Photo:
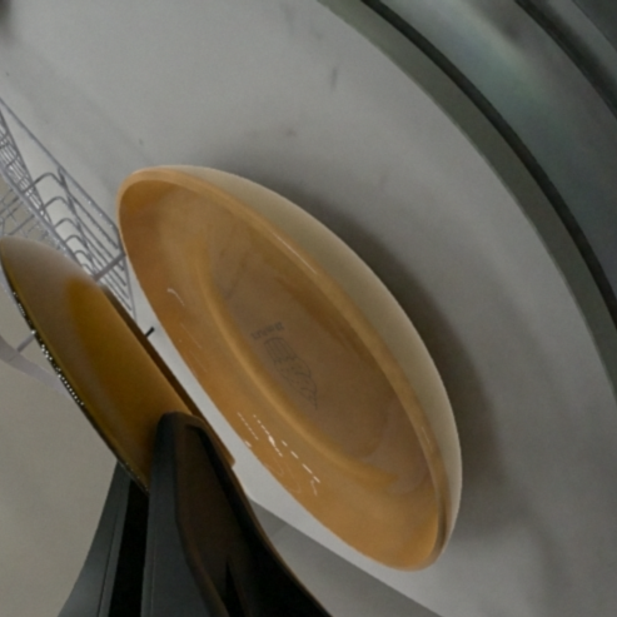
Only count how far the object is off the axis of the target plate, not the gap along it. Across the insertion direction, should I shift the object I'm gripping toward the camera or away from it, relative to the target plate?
I should shift it away from the camera.
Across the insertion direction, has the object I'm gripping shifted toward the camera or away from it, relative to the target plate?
It has shifted toward the camera.
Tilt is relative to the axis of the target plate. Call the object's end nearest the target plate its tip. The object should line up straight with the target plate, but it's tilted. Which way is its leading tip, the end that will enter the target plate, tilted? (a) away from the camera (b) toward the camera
b
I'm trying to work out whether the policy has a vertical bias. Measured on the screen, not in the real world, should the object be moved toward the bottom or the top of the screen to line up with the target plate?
Bottom
